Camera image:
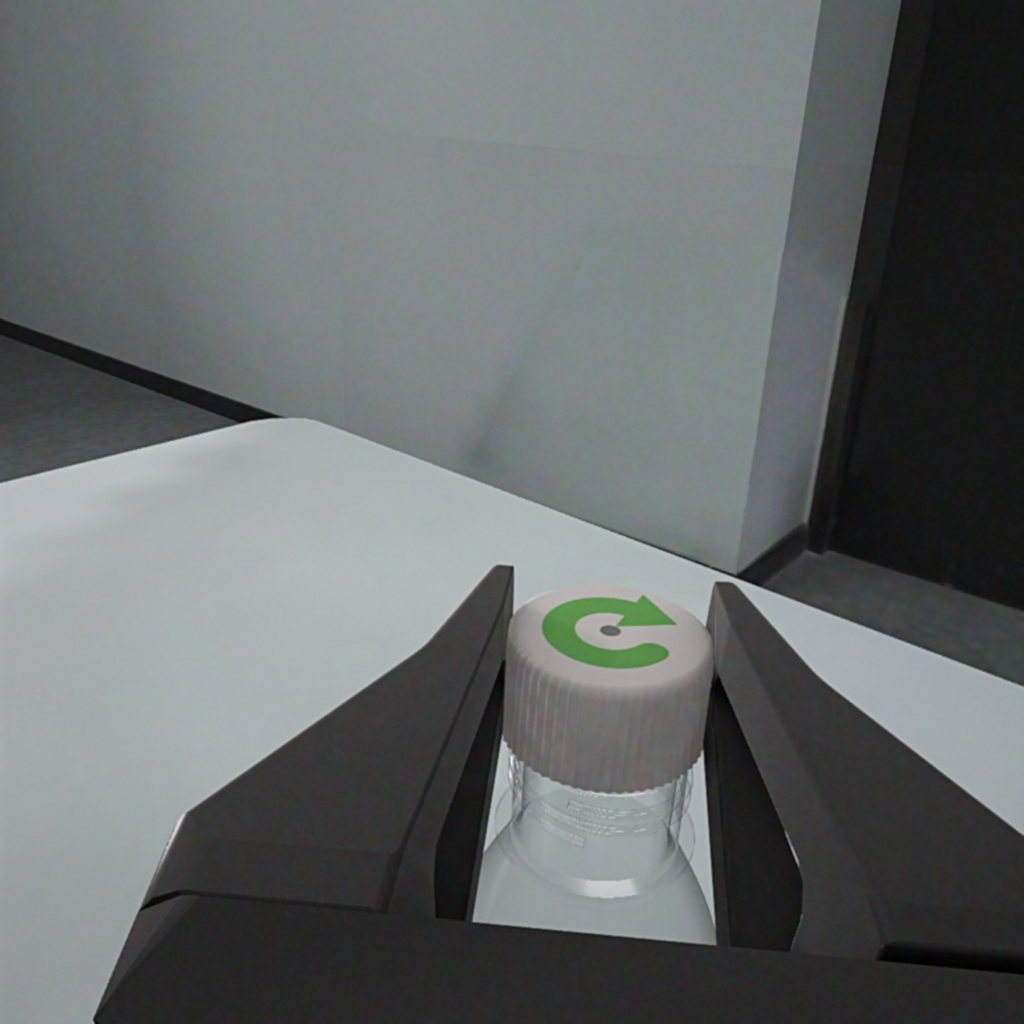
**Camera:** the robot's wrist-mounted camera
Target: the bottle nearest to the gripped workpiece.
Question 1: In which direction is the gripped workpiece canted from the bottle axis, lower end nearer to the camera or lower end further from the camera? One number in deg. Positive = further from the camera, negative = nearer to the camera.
0.4
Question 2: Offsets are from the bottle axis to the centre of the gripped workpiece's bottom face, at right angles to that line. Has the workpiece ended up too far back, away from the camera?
No
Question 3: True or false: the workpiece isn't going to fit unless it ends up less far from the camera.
False
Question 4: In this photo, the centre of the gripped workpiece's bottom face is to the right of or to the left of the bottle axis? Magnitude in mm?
0 mm
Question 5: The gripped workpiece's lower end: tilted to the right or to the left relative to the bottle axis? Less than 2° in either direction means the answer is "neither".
neither
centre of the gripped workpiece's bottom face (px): (601, 725)
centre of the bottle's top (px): (602, 740)
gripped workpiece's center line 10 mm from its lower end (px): (606, 670)
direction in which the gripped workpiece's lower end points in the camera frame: [-0.05, 0.91, 0.41]
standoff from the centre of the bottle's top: 4 mm
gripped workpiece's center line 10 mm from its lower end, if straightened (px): (606, 670)
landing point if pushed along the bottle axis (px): (599, 745)
